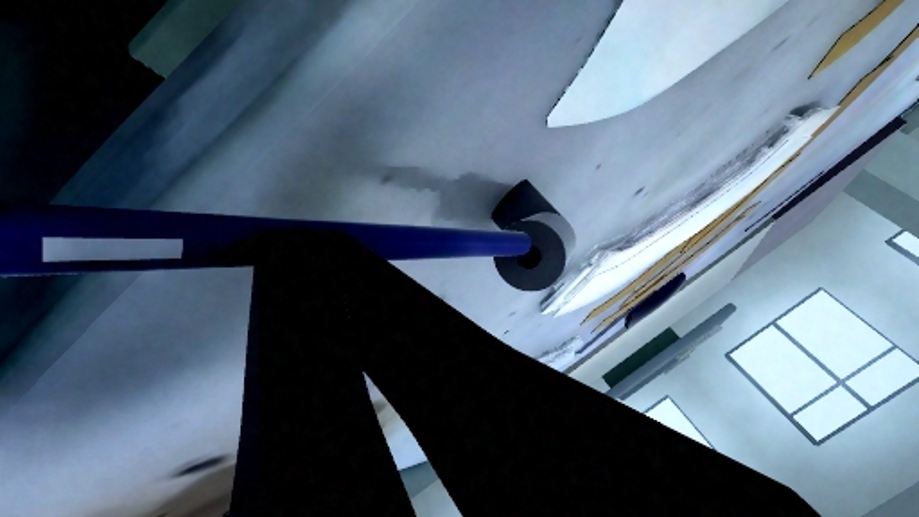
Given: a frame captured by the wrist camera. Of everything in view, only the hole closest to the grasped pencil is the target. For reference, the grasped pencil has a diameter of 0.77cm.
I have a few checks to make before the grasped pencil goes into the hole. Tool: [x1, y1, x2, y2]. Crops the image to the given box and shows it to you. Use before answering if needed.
[430, 180, 610, 360]
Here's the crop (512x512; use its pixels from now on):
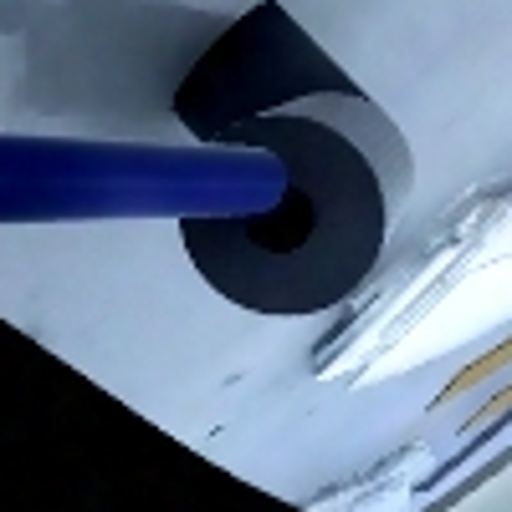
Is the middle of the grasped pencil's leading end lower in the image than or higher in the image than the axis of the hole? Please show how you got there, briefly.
Leading end at (265, 180), hole at (278, 217)
Gap along the axis ≈ 5.0 mm
Pushed straight in, it lands at (273, 175)
Its miss has a component of 42.4 px up in the image
Scale that way ≈ 8.25 px/mm
Offset = 42.4 / 8.25 = 5.1 mm
So: Higher
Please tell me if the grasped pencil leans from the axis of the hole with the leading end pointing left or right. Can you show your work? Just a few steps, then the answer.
Leading end at (265, 180)
30 mm back along its center line: (108, 179)
If it were straight, that would be at (196, 226)
The difference has a component of 94.0 px left
At about 10.54 px/mm, that's 94.0 / 10.54 = 8.9 mm
Its rear end leans asin(8.9 / 30) = 17° that way, so its leading end points right
So: Right
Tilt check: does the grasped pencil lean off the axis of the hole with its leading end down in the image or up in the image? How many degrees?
Down, 7°
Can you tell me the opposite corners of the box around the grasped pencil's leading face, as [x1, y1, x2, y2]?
[238, 151, 292, 210]
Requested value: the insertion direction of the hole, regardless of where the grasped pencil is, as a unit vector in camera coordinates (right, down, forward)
[0.36, -0.17, 0.92]
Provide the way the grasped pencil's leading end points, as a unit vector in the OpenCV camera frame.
[0.62, -0.03, 0.79]
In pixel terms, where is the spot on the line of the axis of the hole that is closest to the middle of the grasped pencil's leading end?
(270, 225)
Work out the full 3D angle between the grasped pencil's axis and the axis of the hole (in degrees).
19°
